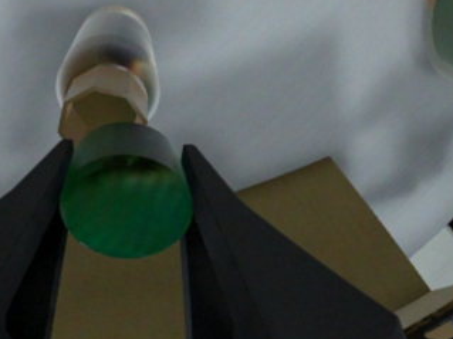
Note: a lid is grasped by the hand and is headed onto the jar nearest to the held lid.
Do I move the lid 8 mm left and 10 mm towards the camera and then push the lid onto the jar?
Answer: Not yet. Tilt the lid's back end 7° away from the camera, pivoting on its leading end. Then make that move, and slide it straight on.

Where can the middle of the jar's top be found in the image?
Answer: (101, 128)

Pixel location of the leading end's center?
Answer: (126, 171)

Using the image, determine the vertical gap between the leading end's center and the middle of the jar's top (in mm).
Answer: 7 mm

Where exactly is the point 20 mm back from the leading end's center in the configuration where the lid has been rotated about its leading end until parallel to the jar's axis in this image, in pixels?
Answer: (123, 217)

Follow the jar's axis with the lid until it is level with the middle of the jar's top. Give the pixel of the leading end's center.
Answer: (126, 159)
